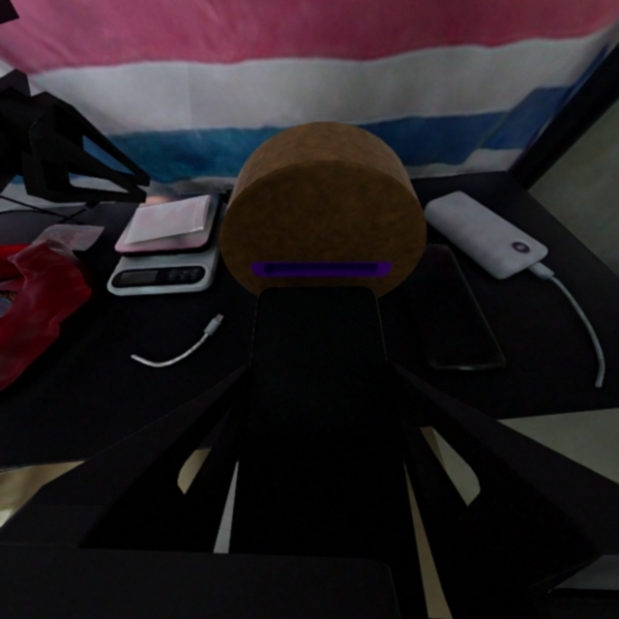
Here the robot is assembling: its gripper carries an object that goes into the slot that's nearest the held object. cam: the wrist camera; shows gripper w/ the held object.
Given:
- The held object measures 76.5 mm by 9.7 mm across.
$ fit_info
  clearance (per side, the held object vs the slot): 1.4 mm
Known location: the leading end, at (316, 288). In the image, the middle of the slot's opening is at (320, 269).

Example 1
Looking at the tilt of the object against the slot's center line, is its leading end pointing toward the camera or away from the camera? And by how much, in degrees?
Toward, 5 degrees

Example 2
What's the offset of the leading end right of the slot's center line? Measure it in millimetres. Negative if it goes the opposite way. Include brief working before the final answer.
Leading end at (316, 288), slot at (320, 269)
Gap along the axis ≈ 15.2 mm
Pushed straight in, it lands at (316, 270)
Its miss has a component of 4.2 px left
Scale that way ≈ 1.43 px/mm
Offset = 4.2 / 1.43 = 2.9 mm
=> -2.9

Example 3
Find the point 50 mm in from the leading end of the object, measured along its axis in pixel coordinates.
(318, 366)

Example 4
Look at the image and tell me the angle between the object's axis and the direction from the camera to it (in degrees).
61 degrees

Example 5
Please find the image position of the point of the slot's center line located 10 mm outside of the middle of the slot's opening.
(320, 281)

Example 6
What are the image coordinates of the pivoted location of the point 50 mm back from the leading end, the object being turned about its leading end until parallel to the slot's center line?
(316, 365)

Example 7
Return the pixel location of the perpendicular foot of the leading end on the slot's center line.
(320, 287)

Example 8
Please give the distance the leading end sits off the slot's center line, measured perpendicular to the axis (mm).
3.0 mm

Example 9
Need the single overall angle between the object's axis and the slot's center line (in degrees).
5 degrees
